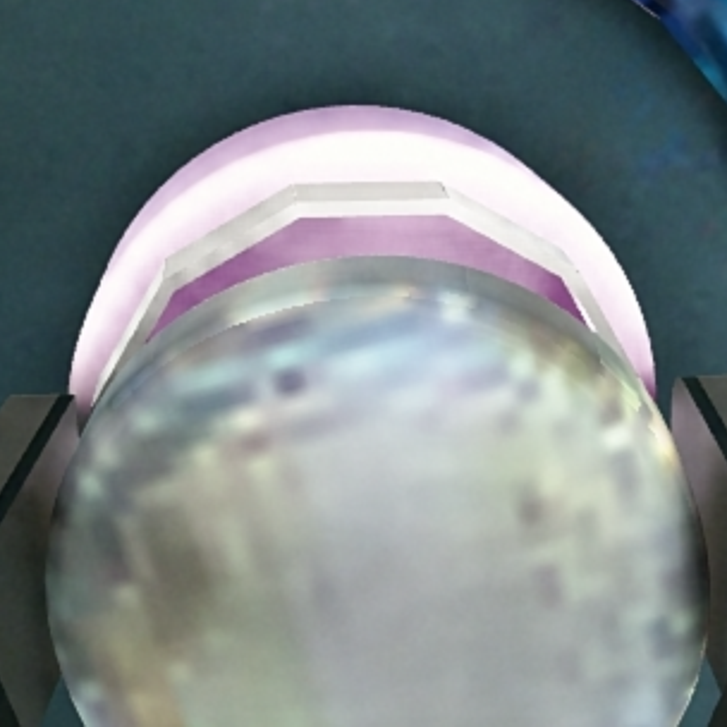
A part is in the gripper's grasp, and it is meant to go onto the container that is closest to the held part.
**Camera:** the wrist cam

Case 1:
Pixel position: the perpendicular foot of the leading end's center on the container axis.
(376, 483)
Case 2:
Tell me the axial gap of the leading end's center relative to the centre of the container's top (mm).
3.0 mm
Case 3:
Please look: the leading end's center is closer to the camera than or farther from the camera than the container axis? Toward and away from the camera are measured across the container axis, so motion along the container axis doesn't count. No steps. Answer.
Farther
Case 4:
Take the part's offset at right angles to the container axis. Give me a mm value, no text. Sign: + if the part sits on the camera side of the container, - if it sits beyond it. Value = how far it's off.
-7.4
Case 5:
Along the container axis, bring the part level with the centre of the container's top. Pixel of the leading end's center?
(375, 542)
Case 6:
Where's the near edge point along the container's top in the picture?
(315, 201)
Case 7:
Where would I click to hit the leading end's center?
(377, 556)
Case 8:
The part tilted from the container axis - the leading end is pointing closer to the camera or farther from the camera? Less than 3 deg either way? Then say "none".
none
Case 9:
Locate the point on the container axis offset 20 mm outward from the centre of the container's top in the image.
(395, 567)
